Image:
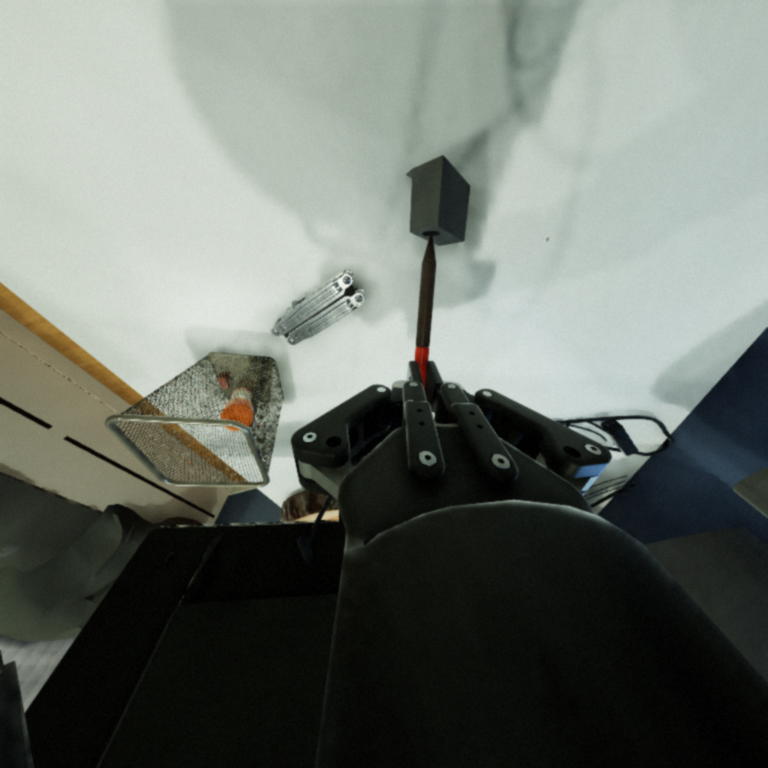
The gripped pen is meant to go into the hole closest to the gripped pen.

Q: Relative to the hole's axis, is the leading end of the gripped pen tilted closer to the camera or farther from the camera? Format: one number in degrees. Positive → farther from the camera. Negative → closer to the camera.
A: 9
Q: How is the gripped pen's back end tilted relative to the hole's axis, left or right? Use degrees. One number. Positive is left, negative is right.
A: 1
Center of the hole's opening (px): [431, 233]
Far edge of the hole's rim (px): [430, 236]
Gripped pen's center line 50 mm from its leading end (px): [425, 312]
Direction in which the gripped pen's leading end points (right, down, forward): [0.05, -0.98, -0.18]
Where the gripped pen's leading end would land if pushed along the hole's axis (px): [431, 235]
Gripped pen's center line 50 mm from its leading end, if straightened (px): [425, 313]
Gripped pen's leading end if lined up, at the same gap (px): [431, 235]
